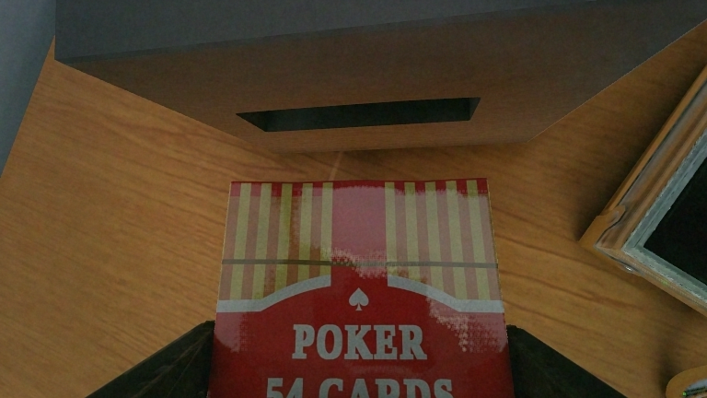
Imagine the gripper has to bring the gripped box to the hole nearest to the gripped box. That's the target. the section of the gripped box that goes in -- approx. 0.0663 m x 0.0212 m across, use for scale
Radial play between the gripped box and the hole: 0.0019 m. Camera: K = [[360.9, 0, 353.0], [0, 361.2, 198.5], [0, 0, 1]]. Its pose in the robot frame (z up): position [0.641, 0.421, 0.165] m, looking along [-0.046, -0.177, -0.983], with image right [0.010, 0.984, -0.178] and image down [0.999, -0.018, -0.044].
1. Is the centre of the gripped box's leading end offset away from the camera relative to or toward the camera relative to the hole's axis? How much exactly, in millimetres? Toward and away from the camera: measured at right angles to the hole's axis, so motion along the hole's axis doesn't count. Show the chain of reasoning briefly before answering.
Leading end at [358, 190], hole at [356, 116]
Gap along the axis ≈ 23.3 mm
Pushed straight in, it lands at [357, 107]
Its miss has a component of 8.9 px toward the camera
Scale that way ≈ 0.97 px/mm
Offset = 8.9 / 0.97 = 9.2 mm
=> toward, 9.2 mm

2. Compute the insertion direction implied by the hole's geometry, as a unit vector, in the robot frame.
[-1.00, 0.00, 0.00]

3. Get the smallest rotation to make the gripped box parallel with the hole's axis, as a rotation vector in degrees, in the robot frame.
[0, 15, -2]

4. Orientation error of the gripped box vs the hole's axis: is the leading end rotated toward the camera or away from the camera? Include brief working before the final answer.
If it were straight, the gripped box would be seen about 86° from end-on
It's seen about 71° from end-on
Its tail end leans 86 - 71 = 15° toward the camera, so its leading end points away from the camera
=> away

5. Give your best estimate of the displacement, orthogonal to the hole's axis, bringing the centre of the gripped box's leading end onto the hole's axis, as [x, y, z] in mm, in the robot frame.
[0.0, -1.7, -9.0]

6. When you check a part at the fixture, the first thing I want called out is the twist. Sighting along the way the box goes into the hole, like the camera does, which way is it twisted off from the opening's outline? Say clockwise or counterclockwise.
clockwise

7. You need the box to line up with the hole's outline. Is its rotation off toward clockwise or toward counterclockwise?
It's off toward clockwise.

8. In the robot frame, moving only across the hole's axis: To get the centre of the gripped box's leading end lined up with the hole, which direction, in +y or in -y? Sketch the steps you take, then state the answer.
Move right ≈ -0.2 mm, along [0.00, 0.99, -0.17]
Move away from the camera ≈ 9.2 mm, along [0.00, -0.17, -0.99]
y: -0.2 × 0.99 + 9.2 × -0.17 = -1.8 mm
=> -y

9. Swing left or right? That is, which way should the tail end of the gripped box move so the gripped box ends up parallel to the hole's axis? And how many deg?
0 deg

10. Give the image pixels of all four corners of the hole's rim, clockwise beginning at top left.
[230, 112], [482, 95], [469, 120], [266, 132]

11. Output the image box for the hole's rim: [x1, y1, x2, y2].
[230, 95, 482, 132]

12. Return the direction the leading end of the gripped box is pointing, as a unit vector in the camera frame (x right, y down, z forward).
[0.00, -0.95, 0.30]

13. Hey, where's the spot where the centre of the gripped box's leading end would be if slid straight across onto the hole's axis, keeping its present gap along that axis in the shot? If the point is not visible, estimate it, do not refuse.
[357, 192]
